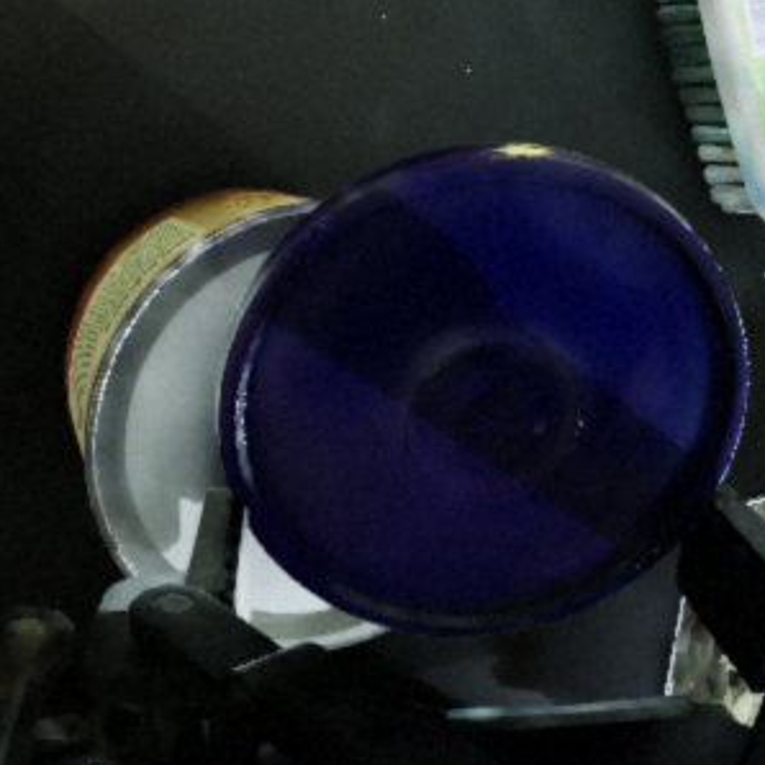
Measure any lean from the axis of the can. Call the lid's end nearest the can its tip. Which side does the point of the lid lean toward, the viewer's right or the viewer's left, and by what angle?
The viewer's right, 17.9°

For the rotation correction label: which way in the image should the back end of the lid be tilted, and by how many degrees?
Right, 17.9°

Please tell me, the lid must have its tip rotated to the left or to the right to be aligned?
To the left.

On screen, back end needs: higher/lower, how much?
Higher, 11.2°

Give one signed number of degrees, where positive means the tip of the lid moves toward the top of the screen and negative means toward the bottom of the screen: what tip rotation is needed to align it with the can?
-11.2

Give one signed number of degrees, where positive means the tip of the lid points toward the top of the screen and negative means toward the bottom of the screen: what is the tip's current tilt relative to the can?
11.2

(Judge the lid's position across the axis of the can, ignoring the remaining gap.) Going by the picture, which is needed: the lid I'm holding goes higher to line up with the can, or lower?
lower

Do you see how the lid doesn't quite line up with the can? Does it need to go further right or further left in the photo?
It needs to go further left.

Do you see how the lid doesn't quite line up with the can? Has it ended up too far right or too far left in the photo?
It's ended up too far right.
